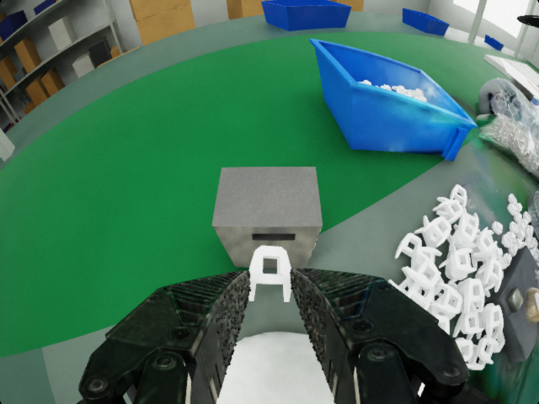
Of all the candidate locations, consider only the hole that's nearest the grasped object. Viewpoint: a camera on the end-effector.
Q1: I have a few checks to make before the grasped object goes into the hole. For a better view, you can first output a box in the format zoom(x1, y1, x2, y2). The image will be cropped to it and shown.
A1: zoom(210, 190, 340, 320)
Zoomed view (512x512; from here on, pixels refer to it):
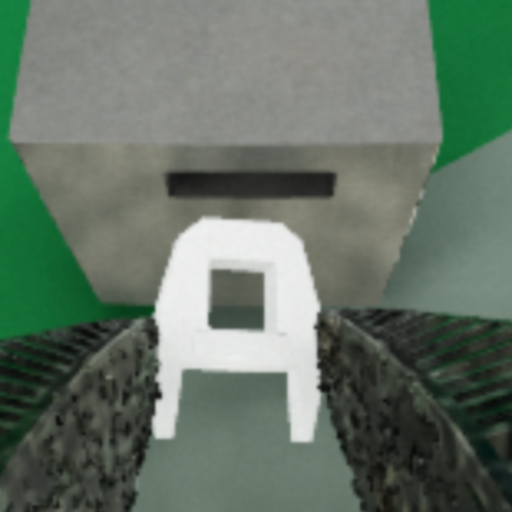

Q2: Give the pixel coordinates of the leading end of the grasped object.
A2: [238, 225]

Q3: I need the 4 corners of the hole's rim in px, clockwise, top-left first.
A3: [162, 171], [337, 171], [333, 197], [168, 197]

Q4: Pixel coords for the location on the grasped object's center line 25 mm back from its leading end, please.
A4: [236, 404]

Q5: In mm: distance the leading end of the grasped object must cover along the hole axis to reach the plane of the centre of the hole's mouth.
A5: 7.8 mm

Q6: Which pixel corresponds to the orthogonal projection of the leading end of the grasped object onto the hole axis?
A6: [249, 235]

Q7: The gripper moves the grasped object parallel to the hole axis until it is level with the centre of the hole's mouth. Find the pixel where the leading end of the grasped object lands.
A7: [239, 174]

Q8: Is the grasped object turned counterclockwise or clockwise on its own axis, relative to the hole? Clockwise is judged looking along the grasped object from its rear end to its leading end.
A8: clockwise

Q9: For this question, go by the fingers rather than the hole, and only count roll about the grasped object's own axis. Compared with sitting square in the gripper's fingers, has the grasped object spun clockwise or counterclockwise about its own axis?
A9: clockwise

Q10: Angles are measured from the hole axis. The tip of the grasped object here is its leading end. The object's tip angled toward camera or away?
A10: toward

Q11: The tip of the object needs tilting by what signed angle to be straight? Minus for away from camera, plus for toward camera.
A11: -7.2°

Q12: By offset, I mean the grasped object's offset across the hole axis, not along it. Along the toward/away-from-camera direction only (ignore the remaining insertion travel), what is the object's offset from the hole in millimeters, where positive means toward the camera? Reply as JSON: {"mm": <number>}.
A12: {"mm": 3.8}

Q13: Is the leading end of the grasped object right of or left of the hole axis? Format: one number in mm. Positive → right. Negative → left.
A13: -1.6

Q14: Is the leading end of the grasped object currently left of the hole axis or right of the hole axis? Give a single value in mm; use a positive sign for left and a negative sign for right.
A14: 1.6
